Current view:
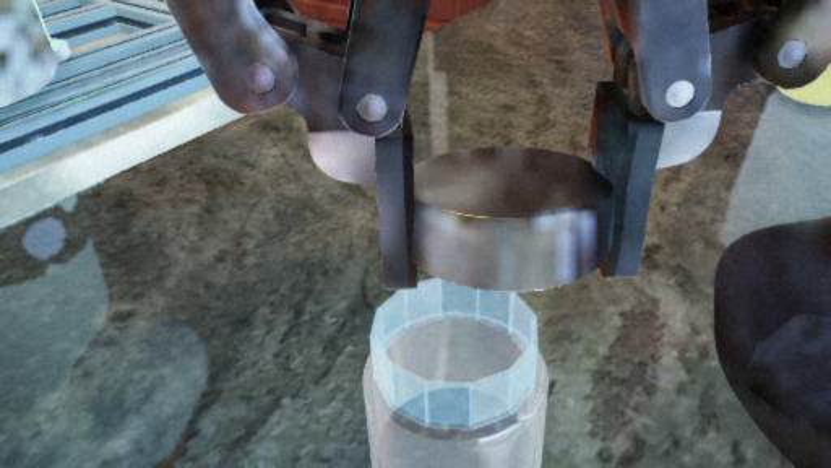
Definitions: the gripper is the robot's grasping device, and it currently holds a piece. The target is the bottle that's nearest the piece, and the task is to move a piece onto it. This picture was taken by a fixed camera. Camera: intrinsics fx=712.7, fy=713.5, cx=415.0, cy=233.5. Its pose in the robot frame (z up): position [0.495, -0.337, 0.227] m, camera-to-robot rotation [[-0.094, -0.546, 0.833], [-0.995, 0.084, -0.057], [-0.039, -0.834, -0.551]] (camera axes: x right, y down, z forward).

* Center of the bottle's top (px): [454, 326]
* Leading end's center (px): [505, 244]
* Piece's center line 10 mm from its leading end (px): [506, 201]
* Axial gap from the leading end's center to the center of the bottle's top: 15.8 mm
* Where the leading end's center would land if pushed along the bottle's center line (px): [503, 302]

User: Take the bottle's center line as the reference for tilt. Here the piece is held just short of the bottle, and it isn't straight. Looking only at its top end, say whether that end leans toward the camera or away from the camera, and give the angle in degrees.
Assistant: Away from the camera, 8.7°

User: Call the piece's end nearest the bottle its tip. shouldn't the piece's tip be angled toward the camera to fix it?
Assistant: no

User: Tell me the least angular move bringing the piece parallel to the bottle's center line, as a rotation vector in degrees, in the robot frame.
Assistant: [-1, -9, 0]

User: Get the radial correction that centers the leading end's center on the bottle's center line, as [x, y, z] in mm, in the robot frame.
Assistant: [-6.7, 12.2, 0.0]

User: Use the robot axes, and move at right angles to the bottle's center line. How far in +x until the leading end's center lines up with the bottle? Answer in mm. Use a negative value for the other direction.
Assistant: -6.7

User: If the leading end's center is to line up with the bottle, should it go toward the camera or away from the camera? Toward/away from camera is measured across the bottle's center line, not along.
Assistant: Toward

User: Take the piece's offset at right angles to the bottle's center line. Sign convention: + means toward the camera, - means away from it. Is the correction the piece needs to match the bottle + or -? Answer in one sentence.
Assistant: The correction is +.

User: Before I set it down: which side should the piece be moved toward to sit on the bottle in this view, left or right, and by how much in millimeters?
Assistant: Left, 10.8 millimeters
